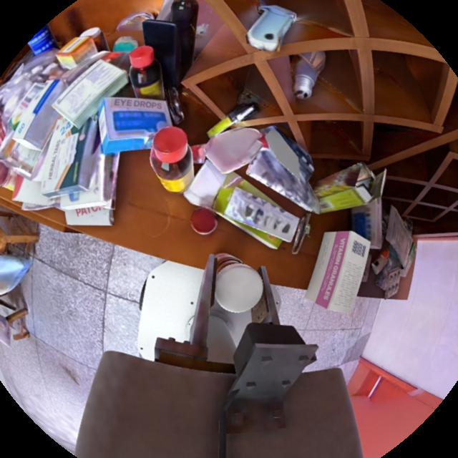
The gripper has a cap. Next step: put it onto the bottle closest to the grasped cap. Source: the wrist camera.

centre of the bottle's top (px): [233, 278]
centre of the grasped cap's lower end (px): [236, 286]
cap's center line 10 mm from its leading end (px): [239, 290]
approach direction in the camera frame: [-0.19, 0.04, 0.98]
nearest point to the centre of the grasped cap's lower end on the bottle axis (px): [241, 286]
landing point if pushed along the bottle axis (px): [229, 278]
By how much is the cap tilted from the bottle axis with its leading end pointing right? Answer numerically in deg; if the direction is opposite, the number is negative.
+1.3
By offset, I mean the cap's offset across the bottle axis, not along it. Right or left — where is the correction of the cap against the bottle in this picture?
Right
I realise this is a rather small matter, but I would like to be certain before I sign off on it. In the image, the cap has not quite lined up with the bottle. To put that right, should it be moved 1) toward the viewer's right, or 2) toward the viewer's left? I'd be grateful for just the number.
1
